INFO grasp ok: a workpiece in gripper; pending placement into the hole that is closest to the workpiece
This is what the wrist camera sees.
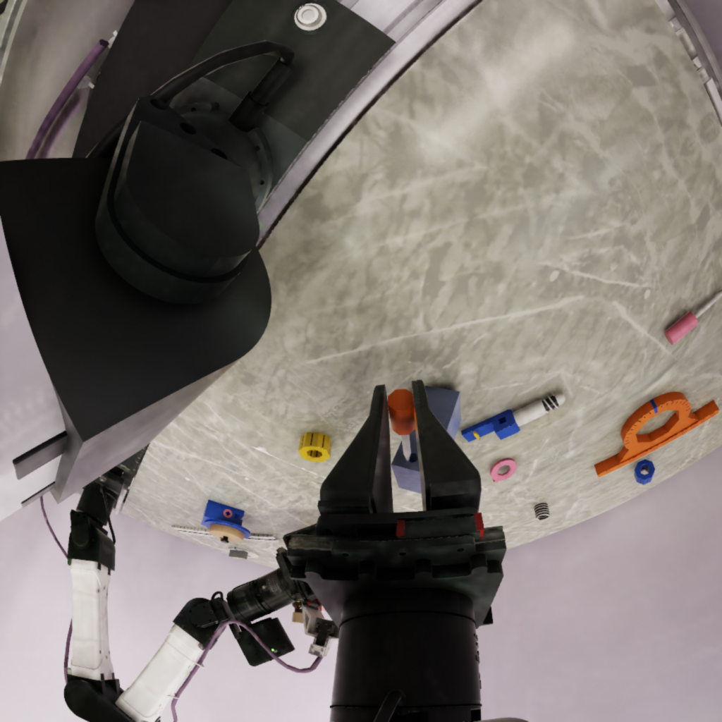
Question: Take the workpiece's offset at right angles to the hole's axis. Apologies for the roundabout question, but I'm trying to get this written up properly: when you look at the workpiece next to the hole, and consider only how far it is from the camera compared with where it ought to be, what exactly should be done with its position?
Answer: Move it farther from the camera

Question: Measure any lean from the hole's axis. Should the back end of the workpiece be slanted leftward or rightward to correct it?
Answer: It should be slanted leftward.

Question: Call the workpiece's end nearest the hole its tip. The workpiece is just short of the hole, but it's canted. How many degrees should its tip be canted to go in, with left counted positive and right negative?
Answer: -4°

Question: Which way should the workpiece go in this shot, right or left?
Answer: It should go right.

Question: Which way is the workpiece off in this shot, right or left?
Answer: It's off to the left.

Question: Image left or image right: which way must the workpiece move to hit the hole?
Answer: Image right

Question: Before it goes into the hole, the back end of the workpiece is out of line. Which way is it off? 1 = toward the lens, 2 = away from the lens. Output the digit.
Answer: 1

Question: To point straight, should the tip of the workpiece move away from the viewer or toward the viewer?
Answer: toward

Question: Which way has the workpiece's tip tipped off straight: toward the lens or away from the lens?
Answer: Away from the lens, by 5°.
